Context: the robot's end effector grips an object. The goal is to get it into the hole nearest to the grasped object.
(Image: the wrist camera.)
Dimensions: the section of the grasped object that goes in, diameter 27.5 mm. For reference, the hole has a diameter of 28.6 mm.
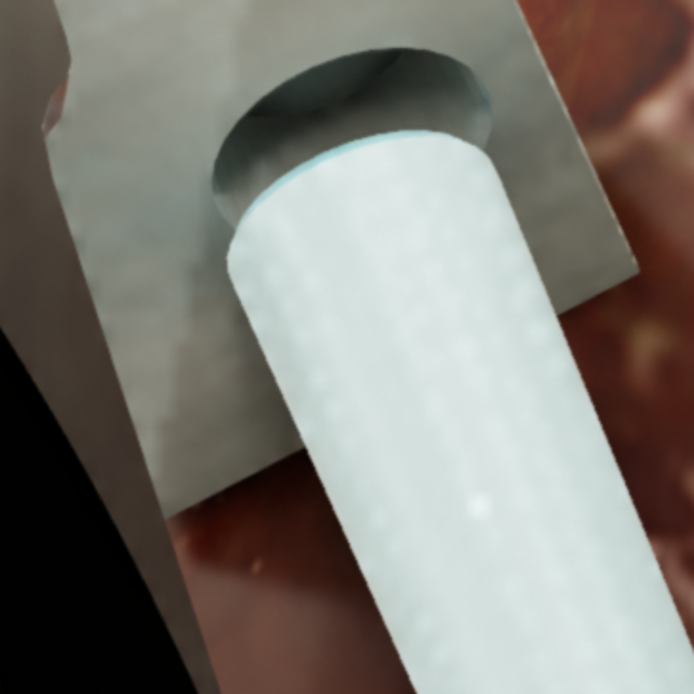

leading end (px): (354, 200)
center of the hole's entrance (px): (356, 155)
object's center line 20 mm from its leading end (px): (429, 373)
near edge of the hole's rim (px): (318, 64)
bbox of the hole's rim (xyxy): [213, 48, 492, 249]
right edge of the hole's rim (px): (490, 98)
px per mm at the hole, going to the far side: 6.3
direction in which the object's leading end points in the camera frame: [-0.40, -0.81, 0.42]
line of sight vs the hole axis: 52°
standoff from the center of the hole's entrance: 0.32 cm
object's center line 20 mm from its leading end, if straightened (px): (424, 364)
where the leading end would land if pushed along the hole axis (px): (344, 176)
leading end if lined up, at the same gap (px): (367, 179)
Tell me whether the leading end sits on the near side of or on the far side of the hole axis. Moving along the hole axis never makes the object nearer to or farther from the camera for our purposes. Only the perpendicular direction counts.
far side
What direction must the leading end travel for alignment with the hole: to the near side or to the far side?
near side
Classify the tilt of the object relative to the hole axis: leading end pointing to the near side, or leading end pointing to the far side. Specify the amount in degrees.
6° to the near side
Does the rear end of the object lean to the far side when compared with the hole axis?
yes
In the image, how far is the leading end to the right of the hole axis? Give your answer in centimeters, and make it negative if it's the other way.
-0.19
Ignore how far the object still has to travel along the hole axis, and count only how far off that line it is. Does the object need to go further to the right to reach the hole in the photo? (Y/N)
Y
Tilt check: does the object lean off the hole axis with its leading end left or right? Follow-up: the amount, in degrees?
0°
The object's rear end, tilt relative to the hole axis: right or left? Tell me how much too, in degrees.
0°
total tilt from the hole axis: 6°
